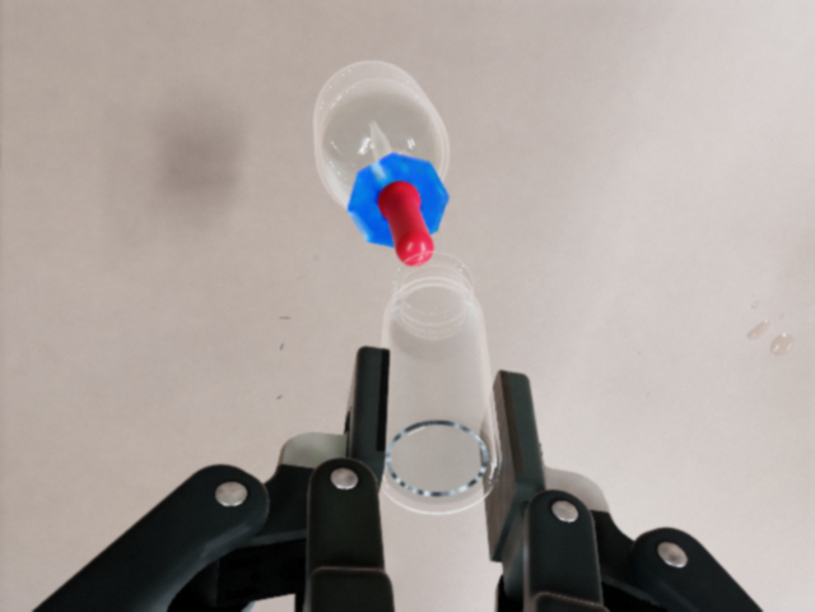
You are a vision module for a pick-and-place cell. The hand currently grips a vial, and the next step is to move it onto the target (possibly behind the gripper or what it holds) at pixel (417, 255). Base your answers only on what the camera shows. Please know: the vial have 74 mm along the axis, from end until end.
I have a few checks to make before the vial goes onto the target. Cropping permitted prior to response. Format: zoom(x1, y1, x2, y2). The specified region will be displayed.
zoom(330, 200, 500, 370)
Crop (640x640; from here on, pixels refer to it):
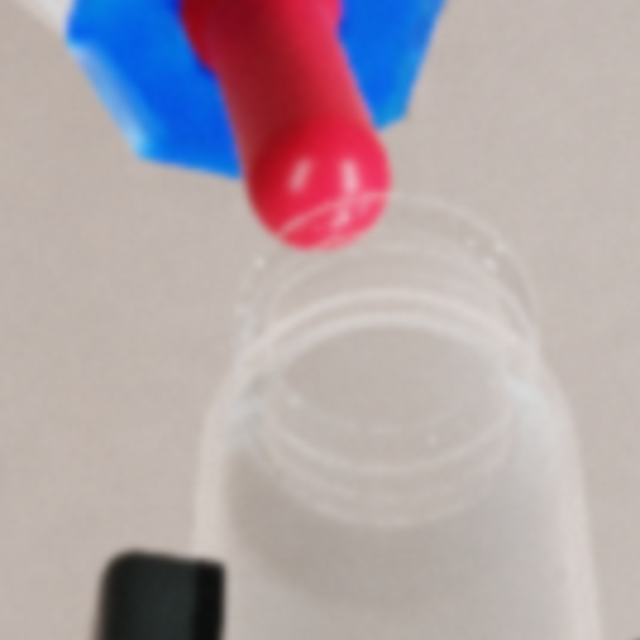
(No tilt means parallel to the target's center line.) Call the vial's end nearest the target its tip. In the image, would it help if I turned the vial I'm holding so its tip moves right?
No
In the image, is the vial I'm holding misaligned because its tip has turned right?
Yes
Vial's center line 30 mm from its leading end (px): (391, 553)
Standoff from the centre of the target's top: 27.6 mm
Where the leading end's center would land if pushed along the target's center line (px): (328, 158)
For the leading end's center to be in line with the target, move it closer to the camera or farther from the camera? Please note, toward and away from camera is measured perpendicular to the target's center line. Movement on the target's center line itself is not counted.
Farther
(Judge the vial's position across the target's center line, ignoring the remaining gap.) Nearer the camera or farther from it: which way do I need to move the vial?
Farther from it.
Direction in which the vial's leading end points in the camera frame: [0.02, -0.54, 0.84]
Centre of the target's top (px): (327, 208)
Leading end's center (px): (385, 323)
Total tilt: 9.4°
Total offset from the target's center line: 4.7 mm
